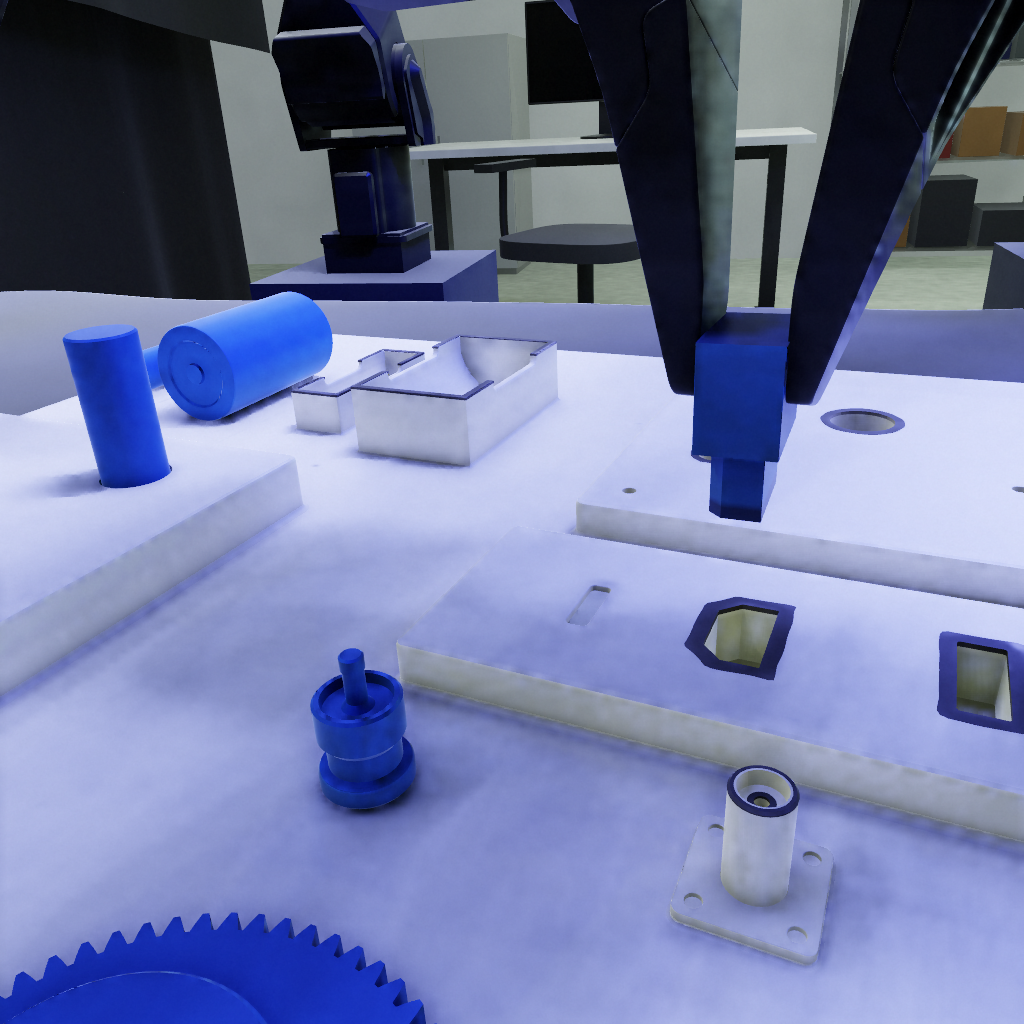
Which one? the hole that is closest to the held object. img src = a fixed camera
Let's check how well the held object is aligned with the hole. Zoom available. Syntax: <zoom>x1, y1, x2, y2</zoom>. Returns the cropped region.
<zoom>470, 210, 960, 700</zoom>
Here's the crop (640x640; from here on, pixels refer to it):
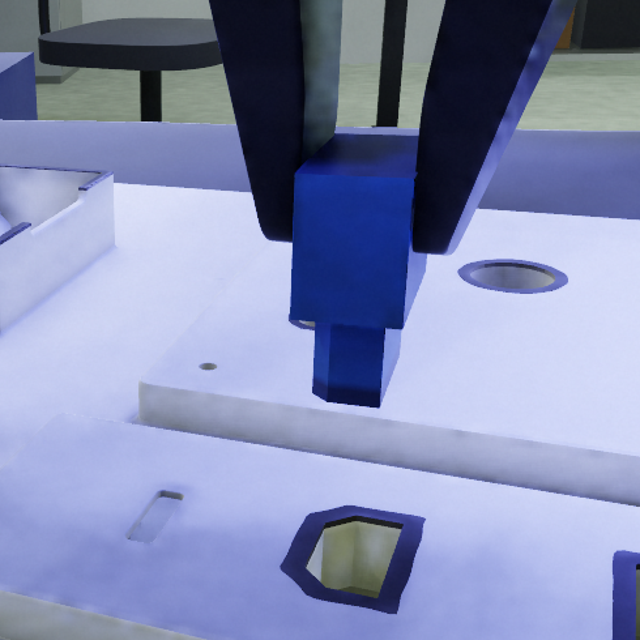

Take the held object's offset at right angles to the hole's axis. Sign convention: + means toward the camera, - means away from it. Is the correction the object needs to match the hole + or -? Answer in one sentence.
The correction is -.

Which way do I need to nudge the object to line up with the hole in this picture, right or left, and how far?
Right, 1.2 mm

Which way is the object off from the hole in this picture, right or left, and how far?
Left, 1.2 mm

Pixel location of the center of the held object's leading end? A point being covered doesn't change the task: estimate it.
[355, 376]

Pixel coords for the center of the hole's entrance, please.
[352, 551]

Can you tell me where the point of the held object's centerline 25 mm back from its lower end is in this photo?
[368, 168]

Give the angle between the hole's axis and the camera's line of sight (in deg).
57.3°

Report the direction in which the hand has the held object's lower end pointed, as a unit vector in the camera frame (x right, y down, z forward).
[0.05, 0.91, 0.41]

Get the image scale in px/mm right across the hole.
7.9

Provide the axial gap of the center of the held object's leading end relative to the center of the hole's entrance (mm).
26.3 mm

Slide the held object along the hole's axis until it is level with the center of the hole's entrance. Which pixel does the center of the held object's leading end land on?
[342, 561]
